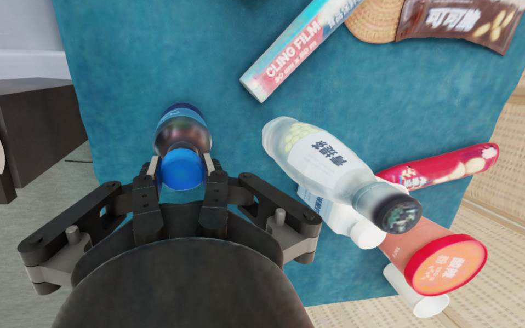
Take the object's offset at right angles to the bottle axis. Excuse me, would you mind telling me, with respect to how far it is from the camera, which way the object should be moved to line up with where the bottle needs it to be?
Nearer the camera

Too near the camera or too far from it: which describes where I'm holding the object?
Too far from it.

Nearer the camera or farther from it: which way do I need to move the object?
Nearer the camera.

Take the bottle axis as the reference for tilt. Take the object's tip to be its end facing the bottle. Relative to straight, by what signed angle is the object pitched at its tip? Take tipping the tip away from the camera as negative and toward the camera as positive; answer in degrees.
+7°

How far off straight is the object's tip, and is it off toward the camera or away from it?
7°, toward the camera
